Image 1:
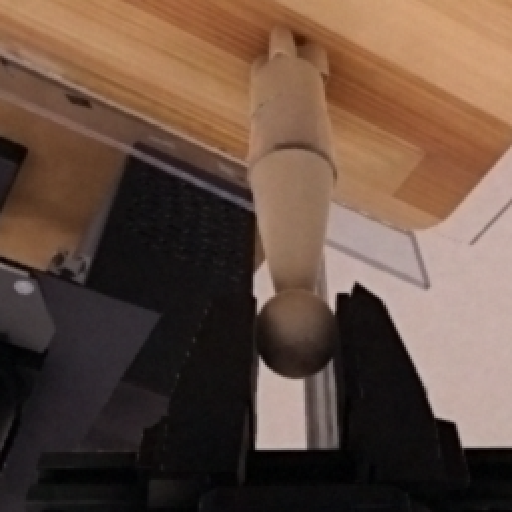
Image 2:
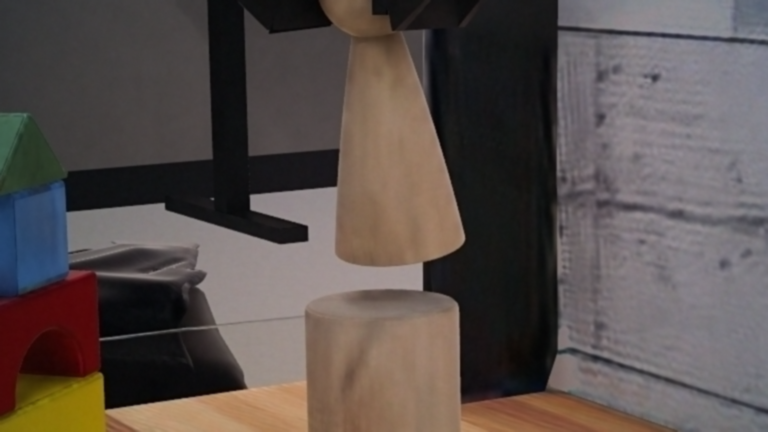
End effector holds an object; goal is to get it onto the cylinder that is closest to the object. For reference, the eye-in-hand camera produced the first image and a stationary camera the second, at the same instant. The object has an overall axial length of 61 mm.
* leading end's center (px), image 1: (292, 177)
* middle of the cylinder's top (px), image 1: (292, 179)
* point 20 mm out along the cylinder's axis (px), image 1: (294, 221)
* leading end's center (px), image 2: (400, 245)
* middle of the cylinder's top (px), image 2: (381, 301)
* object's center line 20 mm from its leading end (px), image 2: (388, 143)
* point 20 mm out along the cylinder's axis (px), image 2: (379, 195)
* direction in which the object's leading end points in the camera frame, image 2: [0.11, 0.95, 0.29]
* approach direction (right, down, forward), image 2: [0.02, 0.99, 0.15]
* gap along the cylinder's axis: 9.5 mm
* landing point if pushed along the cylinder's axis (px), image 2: (401, 294)
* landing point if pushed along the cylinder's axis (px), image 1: (291, 159)

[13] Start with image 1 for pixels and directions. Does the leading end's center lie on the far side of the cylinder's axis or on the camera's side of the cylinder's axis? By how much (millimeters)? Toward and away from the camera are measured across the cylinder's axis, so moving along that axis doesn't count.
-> 7.8 mm to the camera's side

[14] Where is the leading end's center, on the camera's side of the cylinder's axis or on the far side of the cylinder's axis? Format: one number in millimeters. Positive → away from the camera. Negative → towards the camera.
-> -7.8

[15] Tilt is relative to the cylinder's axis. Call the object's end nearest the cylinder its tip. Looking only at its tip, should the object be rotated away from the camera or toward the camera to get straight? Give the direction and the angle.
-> Away from the camera, 10°

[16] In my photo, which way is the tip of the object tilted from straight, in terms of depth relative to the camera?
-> Toward the camera
